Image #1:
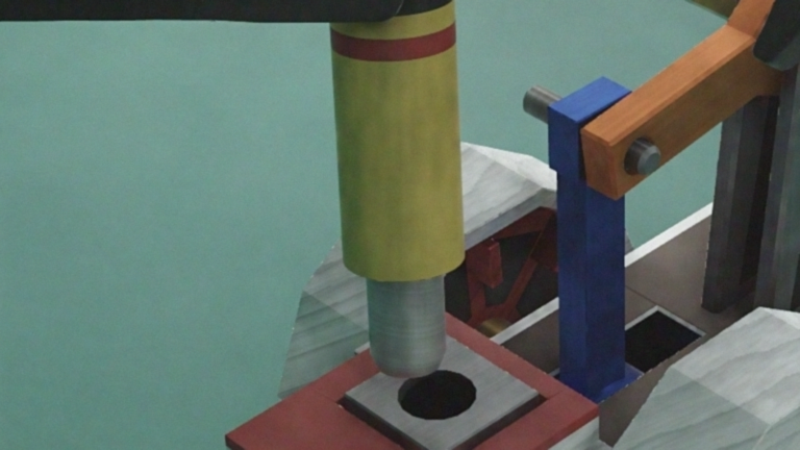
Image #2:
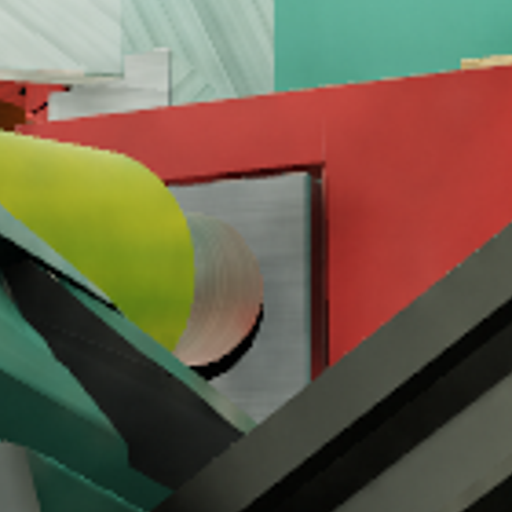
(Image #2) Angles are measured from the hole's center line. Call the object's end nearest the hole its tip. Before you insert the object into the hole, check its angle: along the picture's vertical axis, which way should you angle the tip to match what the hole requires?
Down

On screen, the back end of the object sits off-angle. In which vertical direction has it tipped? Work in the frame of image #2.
Down

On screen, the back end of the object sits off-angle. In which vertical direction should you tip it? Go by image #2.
Up

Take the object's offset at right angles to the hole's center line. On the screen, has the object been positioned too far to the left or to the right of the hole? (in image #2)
It has been positioned too far to the right.

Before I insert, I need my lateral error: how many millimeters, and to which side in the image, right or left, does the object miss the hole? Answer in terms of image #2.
5.5 mm, right

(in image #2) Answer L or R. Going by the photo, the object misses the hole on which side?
R

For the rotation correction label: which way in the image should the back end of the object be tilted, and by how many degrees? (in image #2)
Right, 9.6°

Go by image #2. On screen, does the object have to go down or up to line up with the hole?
Up

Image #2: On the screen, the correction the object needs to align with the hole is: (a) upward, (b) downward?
(a) upward

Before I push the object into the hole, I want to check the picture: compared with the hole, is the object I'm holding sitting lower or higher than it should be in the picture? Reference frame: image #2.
lower
